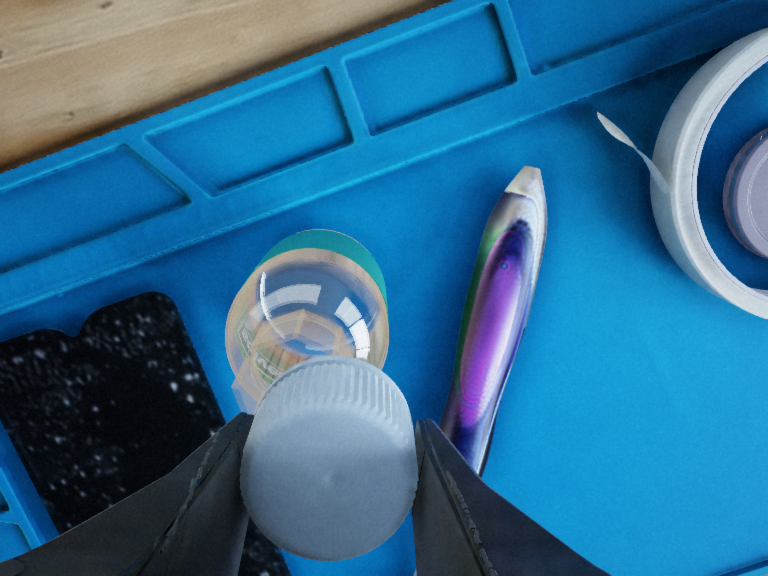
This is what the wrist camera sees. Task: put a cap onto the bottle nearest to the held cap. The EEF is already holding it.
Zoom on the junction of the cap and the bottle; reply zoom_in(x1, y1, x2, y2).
zoom_in(130, 216, 490, 576)
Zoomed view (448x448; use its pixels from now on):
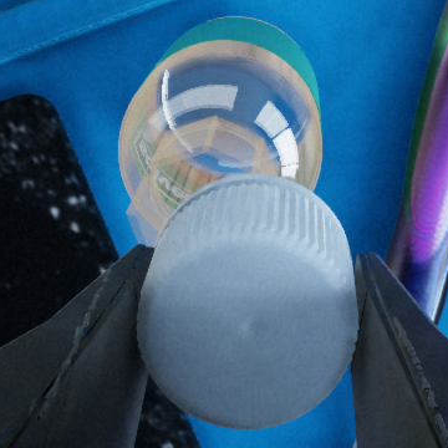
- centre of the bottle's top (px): (202, 217)
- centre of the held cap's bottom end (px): (253, 266)
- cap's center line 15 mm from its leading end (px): (249, 307)
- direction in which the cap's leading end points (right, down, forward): [-0.02, -0.22, 0.98]
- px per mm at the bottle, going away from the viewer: 5.4
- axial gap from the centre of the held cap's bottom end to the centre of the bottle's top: 13 mm
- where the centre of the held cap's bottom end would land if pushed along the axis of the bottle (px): (257, 236)
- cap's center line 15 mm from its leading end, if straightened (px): (249, 307)
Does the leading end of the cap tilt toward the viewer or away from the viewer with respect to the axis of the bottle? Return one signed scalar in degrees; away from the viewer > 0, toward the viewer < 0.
+0.1
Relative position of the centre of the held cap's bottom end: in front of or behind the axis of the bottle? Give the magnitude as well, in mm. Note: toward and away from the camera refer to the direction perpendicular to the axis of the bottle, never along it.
2 mm behind
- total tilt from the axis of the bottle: 0.1°
